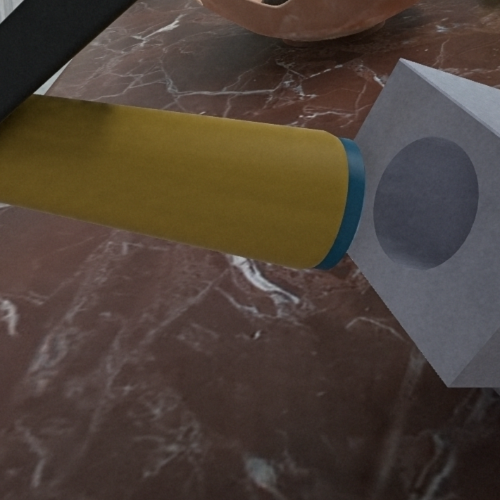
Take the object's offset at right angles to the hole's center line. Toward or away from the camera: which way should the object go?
Toward the camera
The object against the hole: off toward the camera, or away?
away
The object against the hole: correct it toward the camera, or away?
toward the camera
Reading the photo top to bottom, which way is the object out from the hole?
Toward the bottom
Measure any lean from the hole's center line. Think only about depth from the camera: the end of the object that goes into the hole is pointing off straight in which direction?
Toward the camera
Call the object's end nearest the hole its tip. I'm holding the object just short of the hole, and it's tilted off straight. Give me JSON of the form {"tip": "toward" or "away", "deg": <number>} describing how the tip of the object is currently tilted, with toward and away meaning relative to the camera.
{"tip": "toward", "deg": 15.4}
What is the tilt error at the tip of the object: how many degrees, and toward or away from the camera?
15.4° toward the camera
